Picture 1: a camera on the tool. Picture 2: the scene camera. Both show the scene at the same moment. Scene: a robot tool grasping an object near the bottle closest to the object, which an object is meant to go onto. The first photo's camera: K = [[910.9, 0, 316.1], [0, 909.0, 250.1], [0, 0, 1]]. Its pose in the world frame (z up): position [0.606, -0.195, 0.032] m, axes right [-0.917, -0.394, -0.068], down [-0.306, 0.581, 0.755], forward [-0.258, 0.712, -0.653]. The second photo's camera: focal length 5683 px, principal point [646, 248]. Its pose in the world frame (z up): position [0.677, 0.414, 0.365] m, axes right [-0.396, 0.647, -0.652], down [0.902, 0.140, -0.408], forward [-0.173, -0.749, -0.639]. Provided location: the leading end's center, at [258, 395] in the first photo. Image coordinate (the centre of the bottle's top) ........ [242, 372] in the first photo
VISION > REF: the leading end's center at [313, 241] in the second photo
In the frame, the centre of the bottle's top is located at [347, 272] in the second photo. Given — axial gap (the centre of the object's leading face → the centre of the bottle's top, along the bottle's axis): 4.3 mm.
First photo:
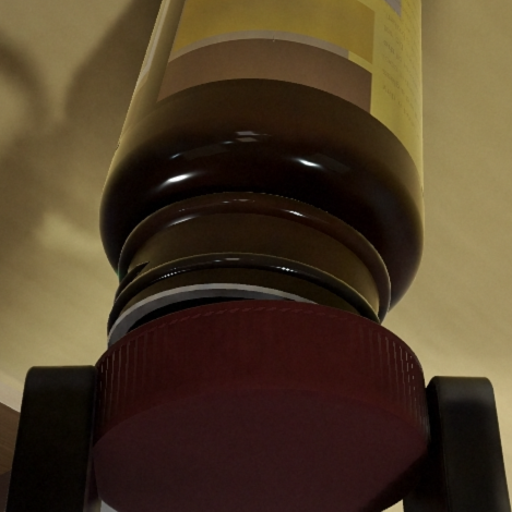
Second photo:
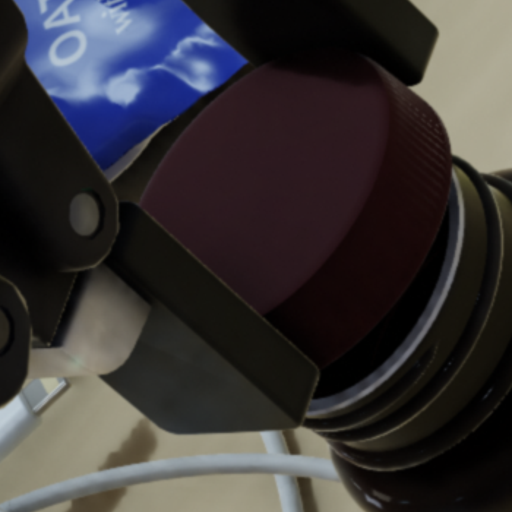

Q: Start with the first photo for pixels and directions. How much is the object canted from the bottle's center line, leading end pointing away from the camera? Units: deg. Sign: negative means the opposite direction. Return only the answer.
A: -1

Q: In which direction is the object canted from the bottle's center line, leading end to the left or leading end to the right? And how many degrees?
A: 7 degrees left

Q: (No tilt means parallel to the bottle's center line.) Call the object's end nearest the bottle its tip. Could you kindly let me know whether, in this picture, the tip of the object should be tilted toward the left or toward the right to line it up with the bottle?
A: The tip should be tilted toward the right.

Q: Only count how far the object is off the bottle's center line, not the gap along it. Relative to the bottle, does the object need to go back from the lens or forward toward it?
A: Back from the lens, 2 mm.

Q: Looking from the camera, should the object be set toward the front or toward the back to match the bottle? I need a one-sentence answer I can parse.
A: It should be set toward the back.

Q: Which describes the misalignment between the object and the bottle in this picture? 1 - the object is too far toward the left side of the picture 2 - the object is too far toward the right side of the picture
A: 2

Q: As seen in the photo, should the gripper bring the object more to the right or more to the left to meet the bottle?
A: It should bring it more to the left.

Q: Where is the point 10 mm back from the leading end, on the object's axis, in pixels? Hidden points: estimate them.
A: [259, 470]

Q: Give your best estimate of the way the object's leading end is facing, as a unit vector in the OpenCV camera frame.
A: [-0.06, -0.78, 0.62]

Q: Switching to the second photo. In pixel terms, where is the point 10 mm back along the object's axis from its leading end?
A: [257, 195]

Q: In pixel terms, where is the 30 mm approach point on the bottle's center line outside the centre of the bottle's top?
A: [163, 163]

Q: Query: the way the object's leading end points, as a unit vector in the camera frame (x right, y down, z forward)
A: [0.60, 0.52, 0.60]

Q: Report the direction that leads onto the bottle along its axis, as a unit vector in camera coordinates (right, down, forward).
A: [0.65, 0.41, 0.64]

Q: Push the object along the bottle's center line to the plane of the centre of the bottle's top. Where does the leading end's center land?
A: [339, 256]

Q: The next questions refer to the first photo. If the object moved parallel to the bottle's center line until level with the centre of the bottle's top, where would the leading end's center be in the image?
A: [261, 366]
